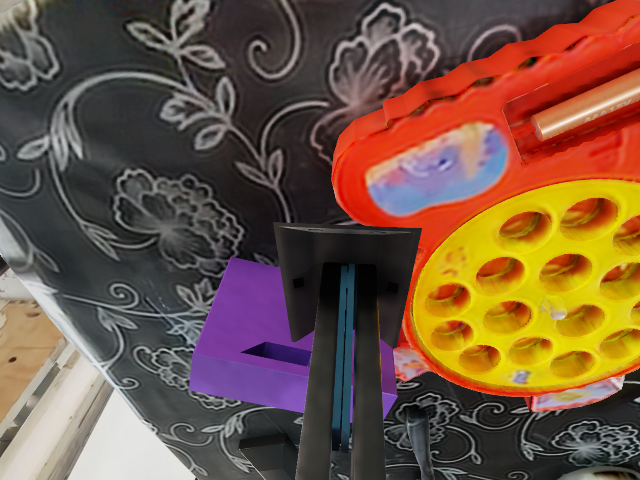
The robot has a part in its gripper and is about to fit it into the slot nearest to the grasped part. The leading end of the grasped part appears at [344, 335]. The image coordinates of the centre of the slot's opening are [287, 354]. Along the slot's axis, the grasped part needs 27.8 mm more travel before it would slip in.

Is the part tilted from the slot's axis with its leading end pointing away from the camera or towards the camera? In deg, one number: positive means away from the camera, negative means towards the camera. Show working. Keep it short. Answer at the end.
If it were straight, the part would be seen about 44° from end-on
It's seen about 30° from end-on
Its rear end leans 44 - 30 = 14° towards the camera, so its leading end points away from the camera
Answer: 14
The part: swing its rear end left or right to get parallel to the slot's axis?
Right
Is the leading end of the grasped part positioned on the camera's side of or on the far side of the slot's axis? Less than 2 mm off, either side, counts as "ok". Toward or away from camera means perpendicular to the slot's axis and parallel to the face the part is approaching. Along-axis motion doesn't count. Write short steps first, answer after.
Leading end at [344, 335], slot at [287, 354]
Gap along the axis ≈ 27.8 mm
Pushed straight in, it lands at [326, 377]
Its miss has a component of 8.1 px towards the camera
Scale that way ≈ 1.83 px/mm
Offset = 8.1 / 1.83 = 4.4 mm
Answer: Camera's side
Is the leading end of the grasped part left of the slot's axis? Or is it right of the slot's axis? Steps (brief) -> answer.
Leading end at [344, 335], slot at [287, 354]
Gap along the axis ≈ 27.8 mm
Pushed straight in, it lands at [326, 377]
Its miss has a component of 44.6 px right
Scale that way ≈ 2.27 px/mm
Offset = 44.6 / 2.27 = 19.6 mm
Answer: Right
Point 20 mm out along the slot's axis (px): [297, 324]
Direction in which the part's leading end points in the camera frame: [0.03, 0.68, 0.73]
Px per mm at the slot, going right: 2.2
